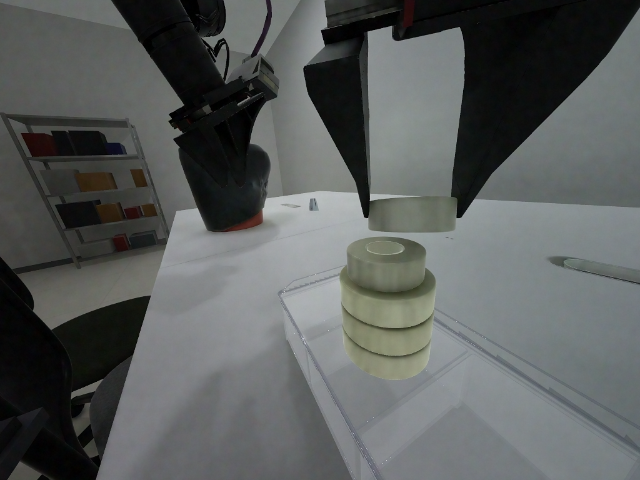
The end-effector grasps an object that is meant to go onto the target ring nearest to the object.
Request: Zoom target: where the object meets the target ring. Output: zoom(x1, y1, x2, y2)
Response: zoom(280, 110, 550, 380)
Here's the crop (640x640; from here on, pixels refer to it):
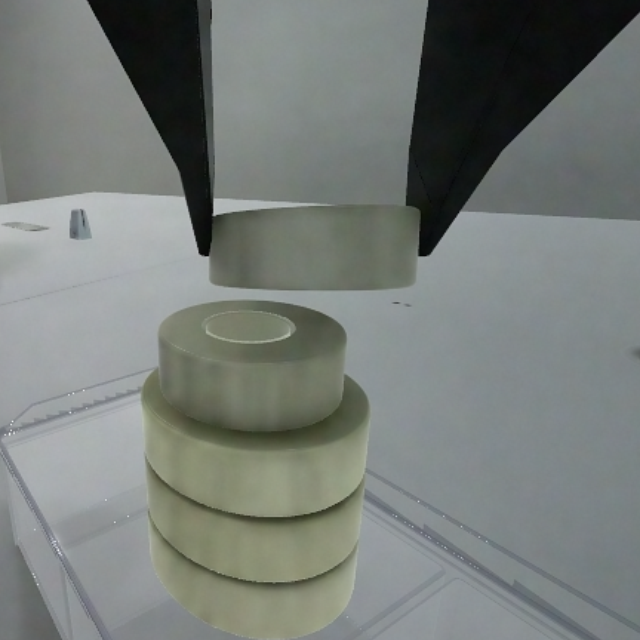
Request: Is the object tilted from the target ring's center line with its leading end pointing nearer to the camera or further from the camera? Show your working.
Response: If it were straight, the object would be seen about 74° from end-on
It's seen about 86° from end-on
Its rear end leans 86 - 74 = 12° further from the camera, so its leading end points nearer to the camera
=> Nearer
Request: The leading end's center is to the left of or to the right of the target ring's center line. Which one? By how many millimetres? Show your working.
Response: Leading end at [304, 284], target ring at [247, 325]
Gap along the axis ≈ 10.5 mm
Pushed straight on, it lands at [302, 323]
Its miss has a component of 55.2 px to the right
Scale that way ≈ 4.06 px/mm
Offset = 55.2 / 4.06 = 13.6 mm
=> Right, 13.6 mm
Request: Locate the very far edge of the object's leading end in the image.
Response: [300, 279]
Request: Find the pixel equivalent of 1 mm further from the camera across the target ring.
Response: 1.3
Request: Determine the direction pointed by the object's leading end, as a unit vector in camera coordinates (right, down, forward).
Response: [0.01, 0.99, 0.11]
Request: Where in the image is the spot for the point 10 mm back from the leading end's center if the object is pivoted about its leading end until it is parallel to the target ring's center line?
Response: [306, 246]
